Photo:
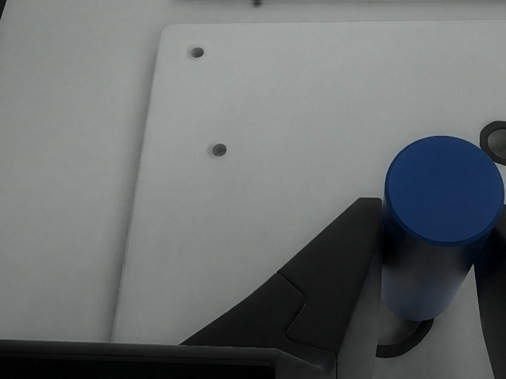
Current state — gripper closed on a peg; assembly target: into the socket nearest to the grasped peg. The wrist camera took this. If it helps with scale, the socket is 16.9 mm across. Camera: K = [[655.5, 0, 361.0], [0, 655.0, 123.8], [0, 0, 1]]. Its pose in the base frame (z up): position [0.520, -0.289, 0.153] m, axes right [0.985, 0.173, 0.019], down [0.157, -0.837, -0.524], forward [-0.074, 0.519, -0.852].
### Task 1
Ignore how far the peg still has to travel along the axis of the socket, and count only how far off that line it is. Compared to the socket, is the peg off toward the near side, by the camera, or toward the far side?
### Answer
Toward the far side, 3.9 mm.
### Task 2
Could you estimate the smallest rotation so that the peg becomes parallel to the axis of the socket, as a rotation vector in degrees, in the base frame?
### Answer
[-4, 0, 0]
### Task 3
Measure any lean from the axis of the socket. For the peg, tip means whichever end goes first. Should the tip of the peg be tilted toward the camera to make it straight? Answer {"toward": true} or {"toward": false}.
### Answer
{"toward": true}
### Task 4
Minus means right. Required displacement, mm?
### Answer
5.5 mm
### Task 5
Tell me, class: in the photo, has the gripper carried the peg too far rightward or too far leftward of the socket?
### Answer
It has carried it too far rightward.
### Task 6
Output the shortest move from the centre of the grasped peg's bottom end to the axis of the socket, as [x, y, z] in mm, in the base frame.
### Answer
[-5.8, -3.5, 0.0]
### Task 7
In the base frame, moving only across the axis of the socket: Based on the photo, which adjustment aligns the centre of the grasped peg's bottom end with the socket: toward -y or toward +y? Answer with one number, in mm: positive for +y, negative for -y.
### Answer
-3.5
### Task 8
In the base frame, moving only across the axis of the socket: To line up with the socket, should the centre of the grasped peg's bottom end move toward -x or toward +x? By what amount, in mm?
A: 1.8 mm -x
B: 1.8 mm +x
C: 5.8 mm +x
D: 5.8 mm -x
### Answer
D
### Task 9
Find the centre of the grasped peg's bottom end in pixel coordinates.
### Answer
(416, 280)
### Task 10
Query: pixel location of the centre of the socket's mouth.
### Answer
(383, 303)
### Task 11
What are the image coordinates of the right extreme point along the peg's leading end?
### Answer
(456, 290)
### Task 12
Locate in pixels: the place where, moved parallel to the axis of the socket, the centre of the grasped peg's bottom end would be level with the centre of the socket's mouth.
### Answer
(413, 291)
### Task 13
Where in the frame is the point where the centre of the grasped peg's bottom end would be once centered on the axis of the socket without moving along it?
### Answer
(385, 292)
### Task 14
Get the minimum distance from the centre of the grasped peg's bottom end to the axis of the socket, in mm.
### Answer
6.8 mm
